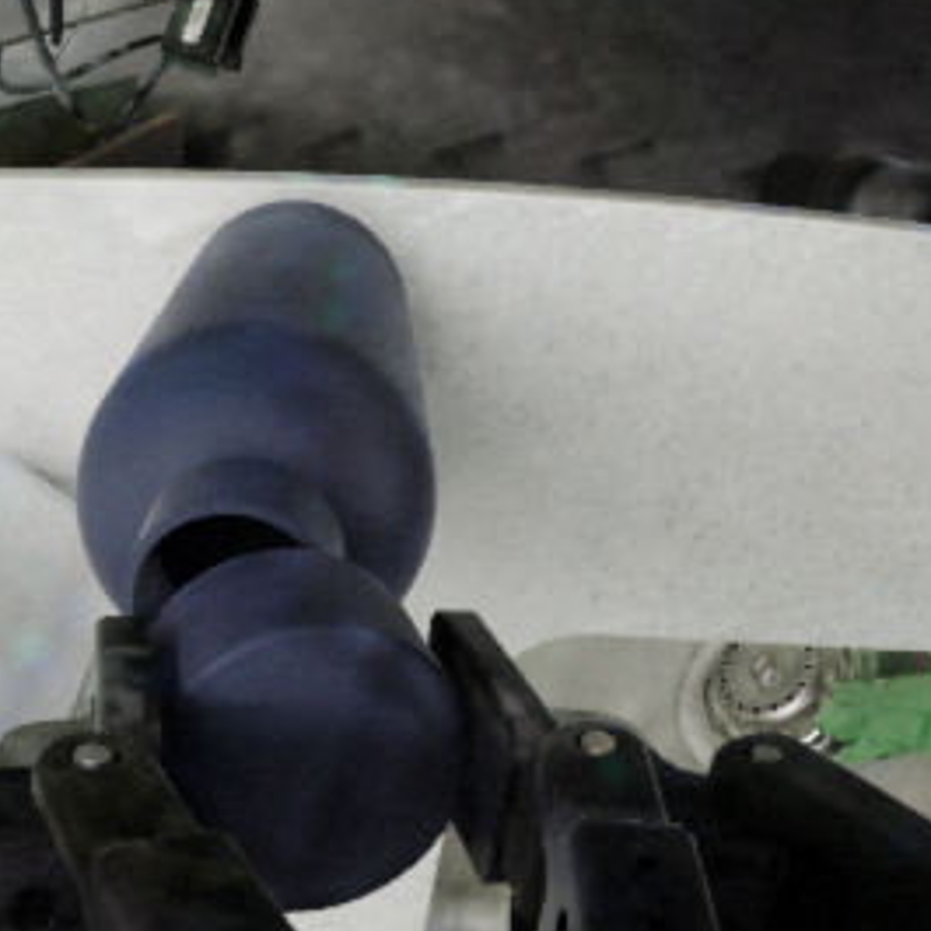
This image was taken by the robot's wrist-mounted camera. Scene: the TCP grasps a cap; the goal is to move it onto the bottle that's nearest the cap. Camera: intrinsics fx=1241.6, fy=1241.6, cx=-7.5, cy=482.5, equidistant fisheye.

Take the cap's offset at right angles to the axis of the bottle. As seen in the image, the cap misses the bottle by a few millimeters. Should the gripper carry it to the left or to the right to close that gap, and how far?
To the left, 9.5 mm
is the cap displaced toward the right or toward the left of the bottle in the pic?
toward the right
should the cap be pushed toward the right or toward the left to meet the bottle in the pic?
toward the left
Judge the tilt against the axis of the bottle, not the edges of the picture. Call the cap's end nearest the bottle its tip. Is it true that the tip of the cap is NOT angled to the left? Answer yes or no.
no
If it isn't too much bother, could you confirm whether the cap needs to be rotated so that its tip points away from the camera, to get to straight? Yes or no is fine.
No
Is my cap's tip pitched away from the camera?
Yes.
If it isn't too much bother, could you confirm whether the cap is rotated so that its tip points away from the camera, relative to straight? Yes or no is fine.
Yes
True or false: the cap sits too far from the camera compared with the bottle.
False
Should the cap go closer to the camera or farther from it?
Farther
